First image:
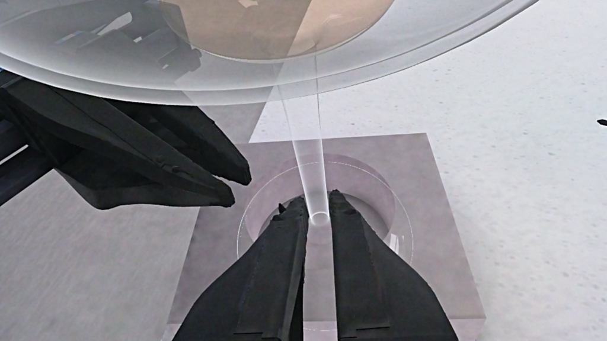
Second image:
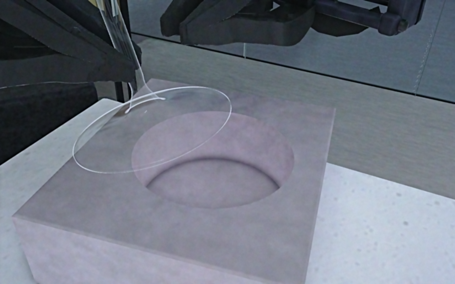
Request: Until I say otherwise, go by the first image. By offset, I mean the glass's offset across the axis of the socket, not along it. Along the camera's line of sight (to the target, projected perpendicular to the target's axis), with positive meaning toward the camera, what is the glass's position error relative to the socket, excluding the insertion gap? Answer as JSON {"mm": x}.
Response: {"mm": 29.8}
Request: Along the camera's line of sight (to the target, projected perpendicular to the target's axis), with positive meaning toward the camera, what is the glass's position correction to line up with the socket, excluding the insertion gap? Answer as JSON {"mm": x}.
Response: {"mm": -29.8}
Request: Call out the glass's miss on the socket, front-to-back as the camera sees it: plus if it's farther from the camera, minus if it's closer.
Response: -29.8 mm
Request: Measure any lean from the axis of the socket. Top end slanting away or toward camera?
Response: toward
